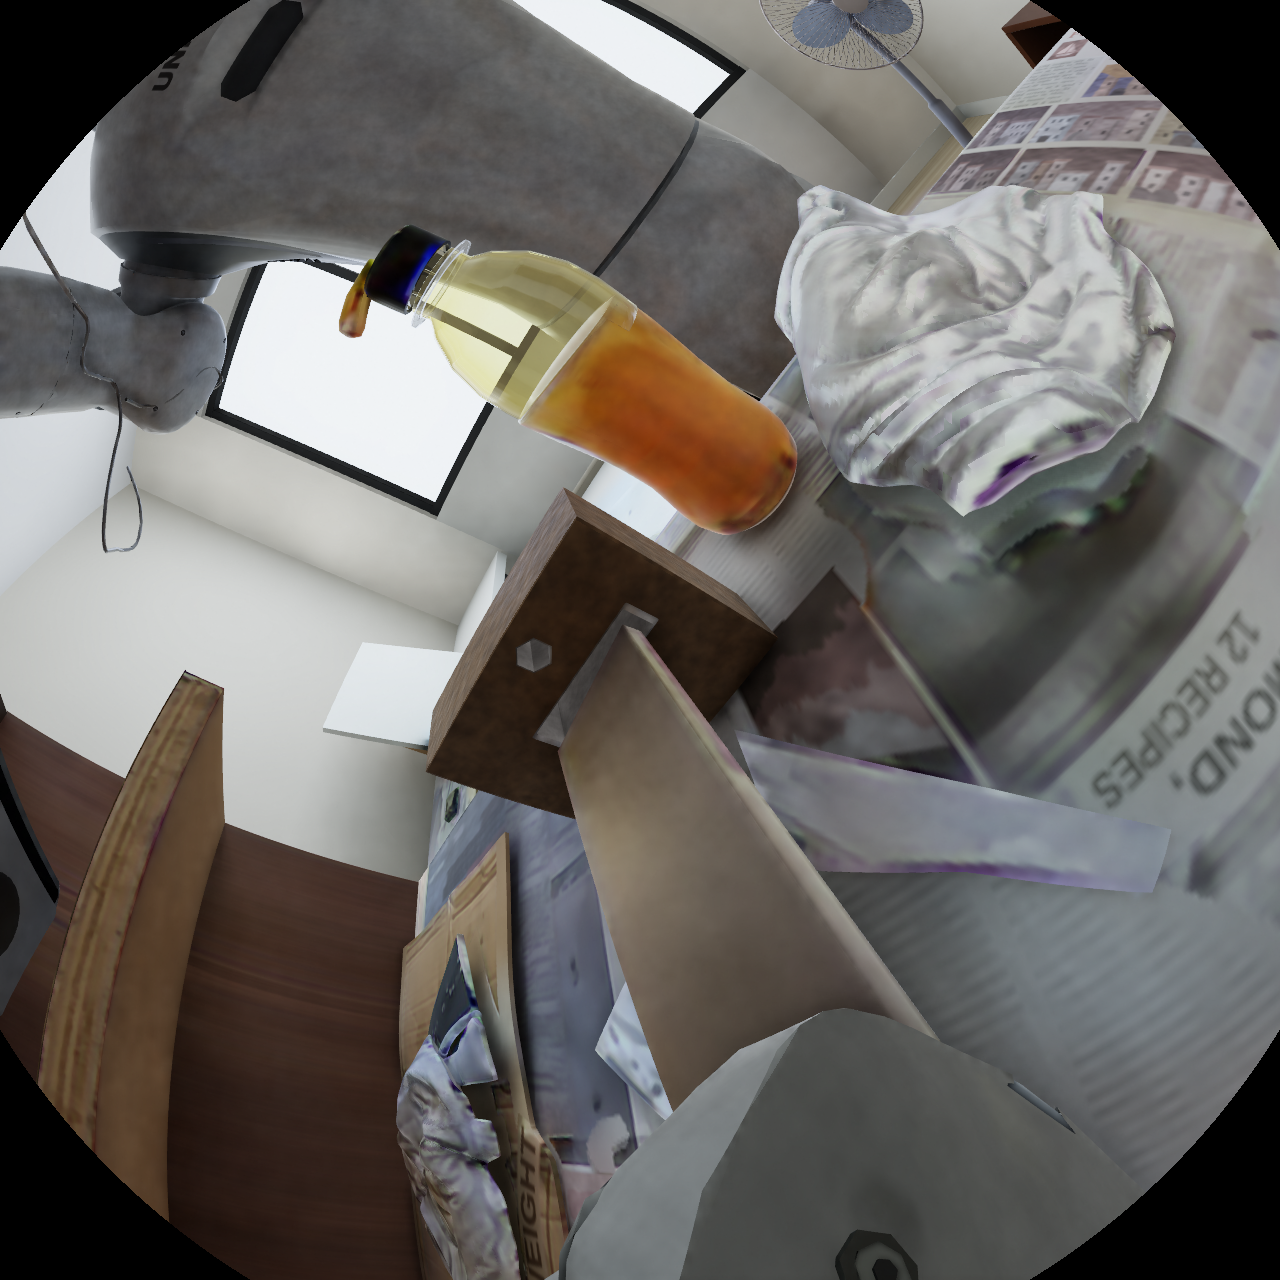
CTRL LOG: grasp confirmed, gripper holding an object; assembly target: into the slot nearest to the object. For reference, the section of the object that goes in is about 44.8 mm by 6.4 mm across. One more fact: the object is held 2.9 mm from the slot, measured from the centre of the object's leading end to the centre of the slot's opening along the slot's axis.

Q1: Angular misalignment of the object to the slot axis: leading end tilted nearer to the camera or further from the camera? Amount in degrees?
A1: Further, 6 degrees
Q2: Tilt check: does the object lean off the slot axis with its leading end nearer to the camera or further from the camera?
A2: Further
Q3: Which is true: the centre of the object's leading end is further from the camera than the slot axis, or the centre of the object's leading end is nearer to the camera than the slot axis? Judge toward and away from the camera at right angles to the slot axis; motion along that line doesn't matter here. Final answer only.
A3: Further
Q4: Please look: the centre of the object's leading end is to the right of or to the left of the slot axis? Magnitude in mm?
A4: Right, 1 mm
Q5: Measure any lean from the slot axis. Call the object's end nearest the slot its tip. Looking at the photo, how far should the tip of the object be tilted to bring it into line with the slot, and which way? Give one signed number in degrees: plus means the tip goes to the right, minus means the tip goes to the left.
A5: 4°
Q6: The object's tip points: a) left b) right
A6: a
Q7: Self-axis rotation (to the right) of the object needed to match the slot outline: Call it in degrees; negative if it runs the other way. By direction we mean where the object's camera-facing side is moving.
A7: 5
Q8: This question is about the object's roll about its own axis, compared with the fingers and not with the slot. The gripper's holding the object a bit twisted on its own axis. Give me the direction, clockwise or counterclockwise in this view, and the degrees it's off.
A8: Clockwise, 6°
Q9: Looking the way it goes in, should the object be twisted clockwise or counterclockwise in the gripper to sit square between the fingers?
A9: It should be twisted counterclockwise in the gripper.
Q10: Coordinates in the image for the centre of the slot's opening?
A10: [592, 681]
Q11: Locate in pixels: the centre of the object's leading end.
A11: [597, 692]
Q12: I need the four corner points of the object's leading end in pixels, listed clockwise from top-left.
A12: [622, 623], [641, 631], [575, 753], [556, 748]
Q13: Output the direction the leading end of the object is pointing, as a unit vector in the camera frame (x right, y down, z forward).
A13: [-0.28, -0.39, 0.87]
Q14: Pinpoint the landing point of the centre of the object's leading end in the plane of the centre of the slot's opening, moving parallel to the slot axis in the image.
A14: [595, 686]
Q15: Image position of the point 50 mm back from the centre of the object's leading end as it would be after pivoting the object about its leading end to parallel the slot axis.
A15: [638, 821]
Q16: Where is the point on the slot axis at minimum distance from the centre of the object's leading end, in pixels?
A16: [593, 687]
